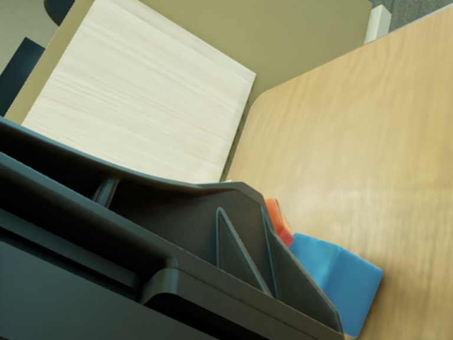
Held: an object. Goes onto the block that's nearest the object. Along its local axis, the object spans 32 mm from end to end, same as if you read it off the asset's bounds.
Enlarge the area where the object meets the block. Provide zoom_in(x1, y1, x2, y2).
zoom_in(200, 120, 420, 340)
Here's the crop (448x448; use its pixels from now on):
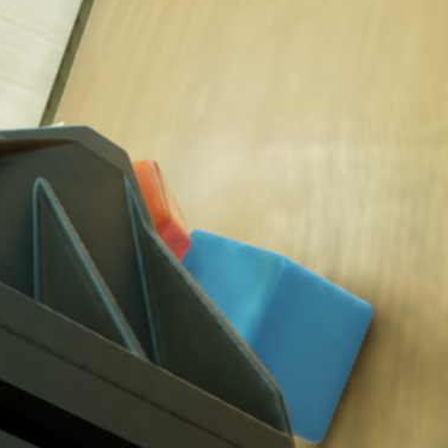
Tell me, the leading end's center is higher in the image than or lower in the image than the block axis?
higher
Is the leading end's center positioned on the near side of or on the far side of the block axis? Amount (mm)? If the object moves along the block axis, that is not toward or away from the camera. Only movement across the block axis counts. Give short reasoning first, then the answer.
Leading end at [164, 245], block at [203, 307]
Gap along the axis ≈ 5.8 mm
Pushed straight on, it lands at [183, 254]
Its miss has a component of 39.6 px to the far side
Scale that way ≈ 3.25 px/mm
Offset = 39.6 / 3.25 = 12.2 mm
Final answer: 12.2 mm to the far side
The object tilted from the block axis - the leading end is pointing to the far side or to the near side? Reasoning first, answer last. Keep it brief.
If it were straight, the object would be seen about 51° from end-on
It's seen about 48° from end-on
Its rear end leans 51 - 48 = 3° to the near side, so its leading end points to the far side
Final answer: far side
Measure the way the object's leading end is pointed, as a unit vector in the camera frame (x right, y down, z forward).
[0.75, 0.43, 0.51]
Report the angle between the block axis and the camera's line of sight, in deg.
47
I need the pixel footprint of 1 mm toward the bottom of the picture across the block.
5.0
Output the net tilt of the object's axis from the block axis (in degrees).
4
